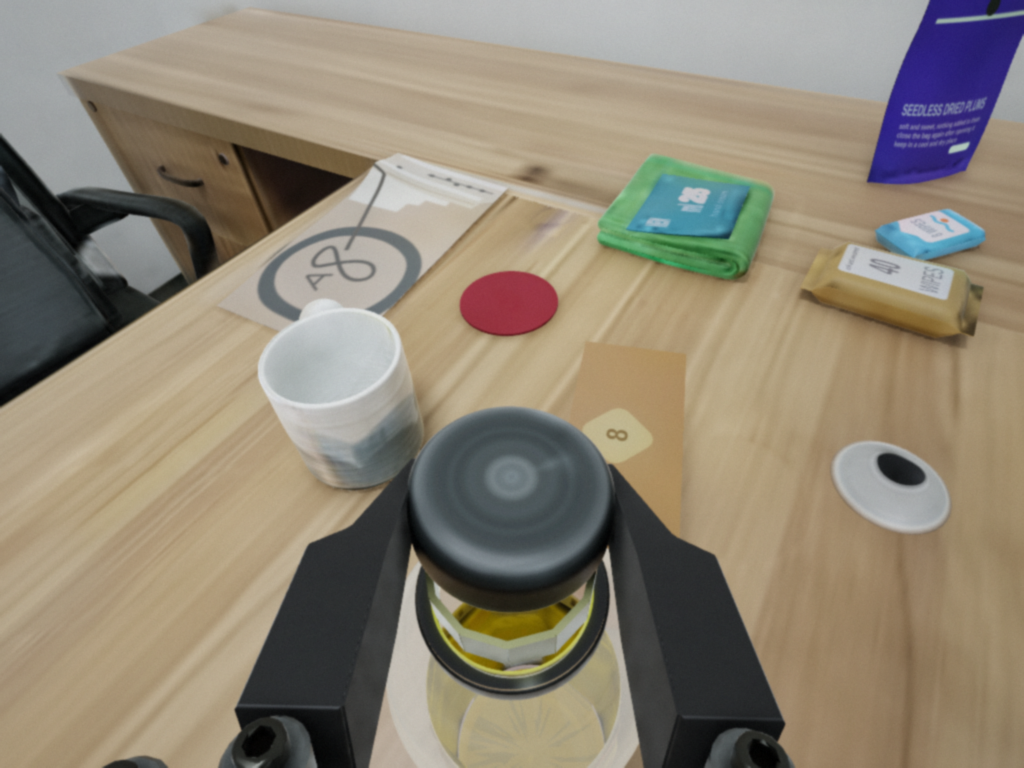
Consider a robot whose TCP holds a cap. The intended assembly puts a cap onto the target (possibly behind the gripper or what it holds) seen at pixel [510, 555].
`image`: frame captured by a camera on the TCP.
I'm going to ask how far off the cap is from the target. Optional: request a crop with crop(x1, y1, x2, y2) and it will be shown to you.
crop(290, 410, 630, 750)
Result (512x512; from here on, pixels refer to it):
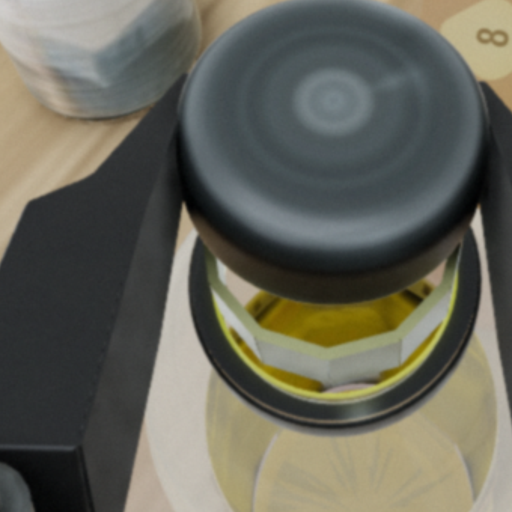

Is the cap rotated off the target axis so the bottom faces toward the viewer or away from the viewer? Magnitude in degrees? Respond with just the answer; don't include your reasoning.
Toward, 1°

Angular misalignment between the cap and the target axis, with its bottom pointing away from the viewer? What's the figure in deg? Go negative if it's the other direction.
-1

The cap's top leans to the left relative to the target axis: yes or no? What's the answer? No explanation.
No

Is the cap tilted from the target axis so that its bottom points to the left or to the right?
Left

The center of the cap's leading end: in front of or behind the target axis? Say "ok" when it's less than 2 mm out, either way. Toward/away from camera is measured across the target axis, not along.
Behind

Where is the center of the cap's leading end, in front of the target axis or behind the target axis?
Behind
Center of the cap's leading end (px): [331, 156]
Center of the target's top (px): [332, 219]
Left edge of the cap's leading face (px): [180, 167]
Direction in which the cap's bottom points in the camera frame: [-0.02, 0.69, 0.72]
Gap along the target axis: 3.2 mm
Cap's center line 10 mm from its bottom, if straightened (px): [327, 117]
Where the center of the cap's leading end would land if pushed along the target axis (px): [332, 168]
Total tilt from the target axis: 4°
